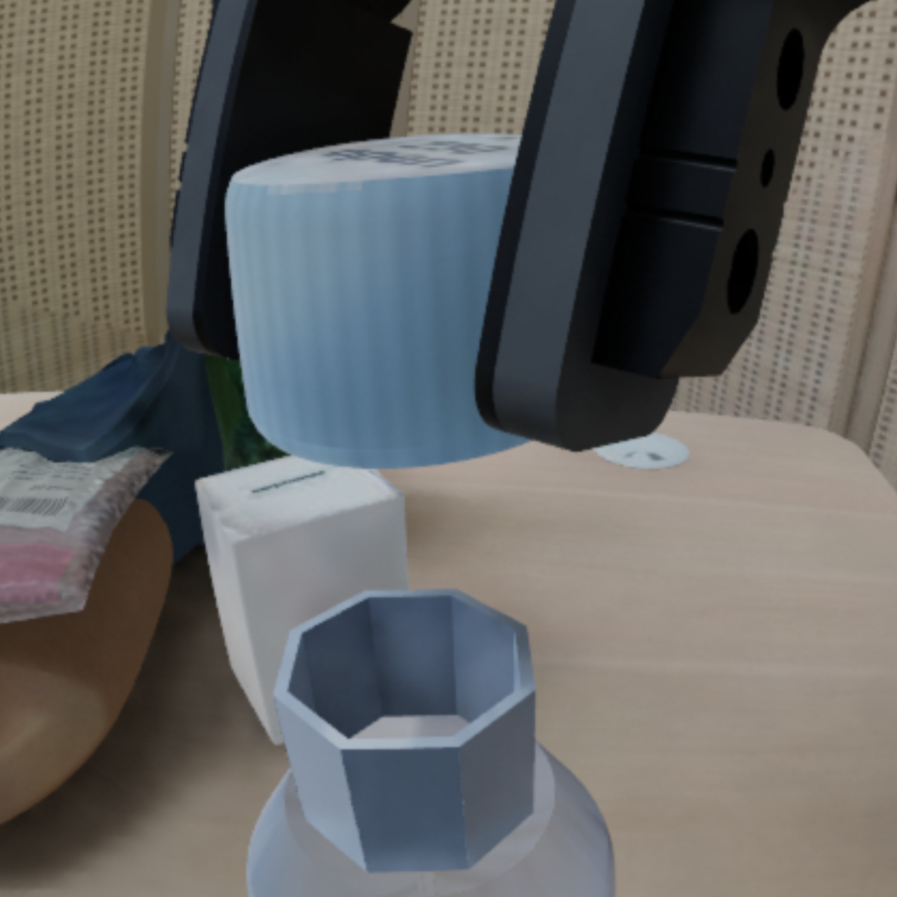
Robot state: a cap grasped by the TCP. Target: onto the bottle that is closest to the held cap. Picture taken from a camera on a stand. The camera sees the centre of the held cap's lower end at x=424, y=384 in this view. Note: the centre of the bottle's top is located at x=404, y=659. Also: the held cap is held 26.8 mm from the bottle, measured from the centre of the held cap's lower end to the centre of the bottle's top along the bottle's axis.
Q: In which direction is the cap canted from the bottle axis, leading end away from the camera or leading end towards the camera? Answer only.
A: away

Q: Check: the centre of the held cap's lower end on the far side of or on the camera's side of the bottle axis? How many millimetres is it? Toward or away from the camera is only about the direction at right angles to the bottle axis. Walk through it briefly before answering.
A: Leading end at x=424, y=384, bottle at x=404, y=659
Gap along the axis ≈ 26.8 mm
Pushed straight on, it lands at x=429, y=616
Its miss has a component of 40.8 px away from the camera
Scale that way ≈ 5.47 px/mm
Offset = 40.8 / 5.47 = 7.5 mm
So: far side, 7.5 mm

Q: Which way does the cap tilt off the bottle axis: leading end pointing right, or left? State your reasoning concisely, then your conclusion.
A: Leading end at x=424, y=384
20 mm back along its center line: x=413, y=176
If it were straight, that would be at x=432, y=174
The difference has a component of 18.8 px left
At about 11.34 px/mm, that's 18.8 / 11.34 = 1.7 mm
Its tail end leans asin(1.7 / 20) = 5° that way, so its leading end points right
So: right

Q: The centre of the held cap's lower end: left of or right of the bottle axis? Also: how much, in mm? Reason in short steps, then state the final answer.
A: Leading end at x=424, y=384, bottle at x=404, y=659
Gap along the axis ≈ 26.8 mm
Pushed straight on, it lands at x=429, y=616
Its miss has a component of 27.5 px right
Scale that way ≈ 9.16 px/mm
Offset = 27.5 / 9.16 = 3.0 mm
So: right, 3.0 mm
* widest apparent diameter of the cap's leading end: 352 px
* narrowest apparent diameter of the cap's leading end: 142 px
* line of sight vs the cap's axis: 67°
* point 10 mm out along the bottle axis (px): x=398, y=576
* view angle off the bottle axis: 53°
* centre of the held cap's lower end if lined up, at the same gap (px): x=391, y=411
